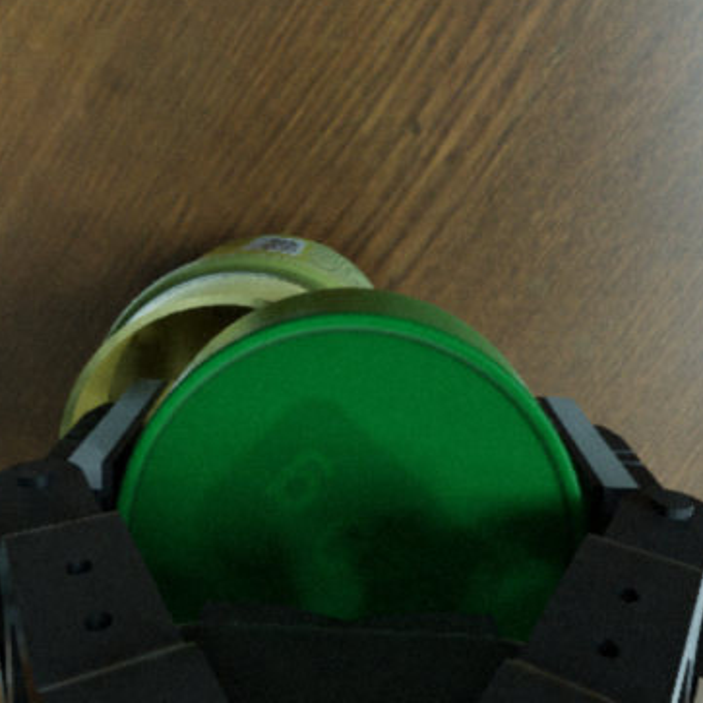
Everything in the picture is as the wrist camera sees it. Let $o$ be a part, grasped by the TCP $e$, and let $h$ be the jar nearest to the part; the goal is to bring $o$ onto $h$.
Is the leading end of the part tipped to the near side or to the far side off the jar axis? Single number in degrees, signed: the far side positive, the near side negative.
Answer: 4

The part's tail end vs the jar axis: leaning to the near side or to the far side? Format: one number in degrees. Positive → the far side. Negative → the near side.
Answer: -4

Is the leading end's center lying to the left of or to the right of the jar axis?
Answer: Right

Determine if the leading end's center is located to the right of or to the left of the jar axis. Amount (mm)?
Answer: Right, 22 mm
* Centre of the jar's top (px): (228, 463)
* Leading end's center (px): (350, 488)
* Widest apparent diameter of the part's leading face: 405 px
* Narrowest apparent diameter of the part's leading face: 393 px
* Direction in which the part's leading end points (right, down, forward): [0.02, -0.06, 1.00]
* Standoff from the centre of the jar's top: 7 mm
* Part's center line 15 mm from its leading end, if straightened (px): (348, 532)
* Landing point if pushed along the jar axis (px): (350, 470)
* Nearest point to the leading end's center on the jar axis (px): (220, 481)
